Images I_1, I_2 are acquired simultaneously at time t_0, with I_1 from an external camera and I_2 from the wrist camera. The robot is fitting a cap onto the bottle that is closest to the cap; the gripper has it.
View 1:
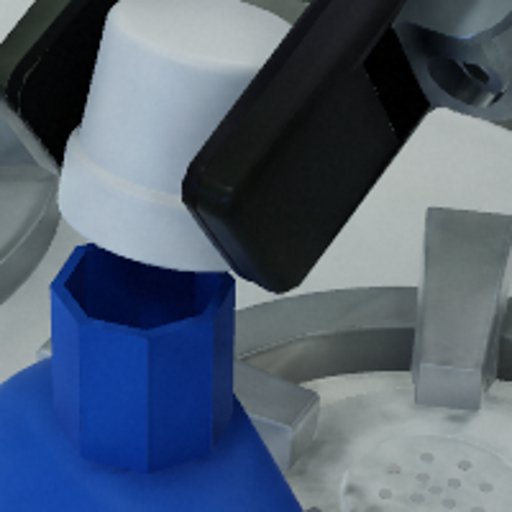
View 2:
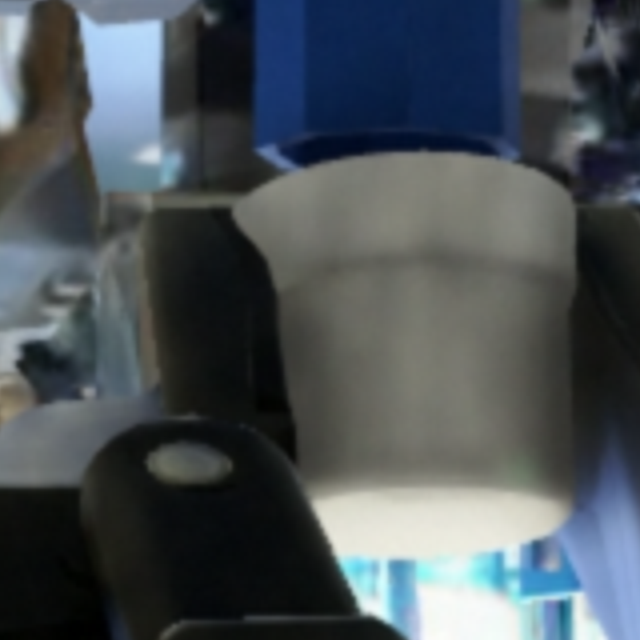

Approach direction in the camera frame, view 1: [-0.01, 0.82, 0.57]
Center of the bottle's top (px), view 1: x=143, y=282
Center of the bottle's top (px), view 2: x=387, y=153

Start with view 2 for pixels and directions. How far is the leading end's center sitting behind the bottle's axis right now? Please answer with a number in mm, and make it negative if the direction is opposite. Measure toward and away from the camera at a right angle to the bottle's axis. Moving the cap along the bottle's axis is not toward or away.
-5

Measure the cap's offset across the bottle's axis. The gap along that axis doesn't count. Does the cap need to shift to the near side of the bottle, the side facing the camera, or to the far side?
far
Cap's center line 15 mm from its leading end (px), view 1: x=196, y=93
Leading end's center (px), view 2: x=398, y=220

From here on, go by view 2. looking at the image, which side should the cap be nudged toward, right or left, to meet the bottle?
left

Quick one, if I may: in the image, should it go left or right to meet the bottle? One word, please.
left
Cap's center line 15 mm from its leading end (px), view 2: x=411, y=415
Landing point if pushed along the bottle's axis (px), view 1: x=171, y=263
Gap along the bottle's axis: 6 mm
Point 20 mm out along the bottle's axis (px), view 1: x=142, y=127

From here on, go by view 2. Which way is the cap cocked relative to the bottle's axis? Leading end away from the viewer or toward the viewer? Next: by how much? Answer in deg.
13 deg away
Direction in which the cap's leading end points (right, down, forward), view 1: [-0.18, 0.89, 0.42]

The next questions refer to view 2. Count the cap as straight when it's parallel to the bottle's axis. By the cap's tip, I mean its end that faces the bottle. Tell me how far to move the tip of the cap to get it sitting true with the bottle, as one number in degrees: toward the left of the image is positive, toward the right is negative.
-3°

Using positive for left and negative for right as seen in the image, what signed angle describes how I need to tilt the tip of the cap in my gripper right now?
-3°
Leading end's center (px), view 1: x=172, y=219
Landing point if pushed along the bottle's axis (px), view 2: x=397, y=141

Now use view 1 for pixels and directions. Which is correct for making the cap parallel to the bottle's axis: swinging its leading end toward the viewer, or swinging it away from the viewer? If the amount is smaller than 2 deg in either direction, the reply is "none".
Away

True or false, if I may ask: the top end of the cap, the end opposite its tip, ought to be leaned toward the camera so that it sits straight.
True
